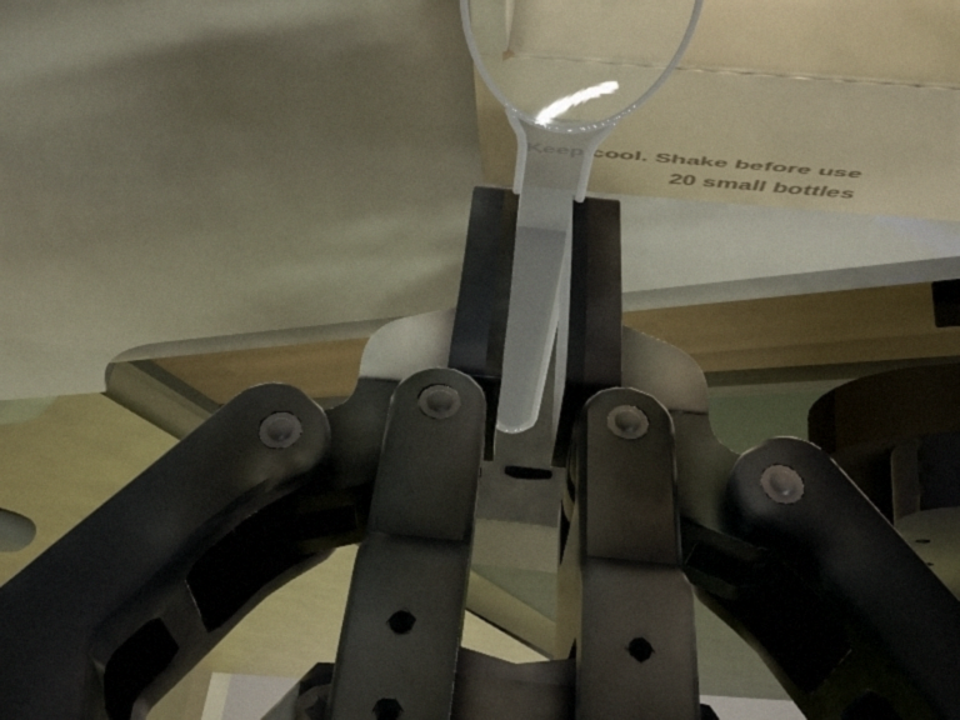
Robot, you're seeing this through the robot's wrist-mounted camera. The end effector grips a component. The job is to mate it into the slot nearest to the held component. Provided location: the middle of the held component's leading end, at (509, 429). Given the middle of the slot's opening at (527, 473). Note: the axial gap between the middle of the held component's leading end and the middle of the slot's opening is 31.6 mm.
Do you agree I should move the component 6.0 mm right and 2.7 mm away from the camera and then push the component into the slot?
No. Tilt the component's back end 11.2° towards the camera, pivoting on its leading end. Then make that move, and slide it straight in.
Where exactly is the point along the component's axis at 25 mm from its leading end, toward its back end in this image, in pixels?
(521, 357)
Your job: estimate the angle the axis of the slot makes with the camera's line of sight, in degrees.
19.3
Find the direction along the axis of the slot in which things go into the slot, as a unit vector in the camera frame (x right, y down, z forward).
[-0.04, 0.43, 0.90]
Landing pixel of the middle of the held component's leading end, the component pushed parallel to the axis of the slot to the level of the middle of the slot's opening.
(500, 478)
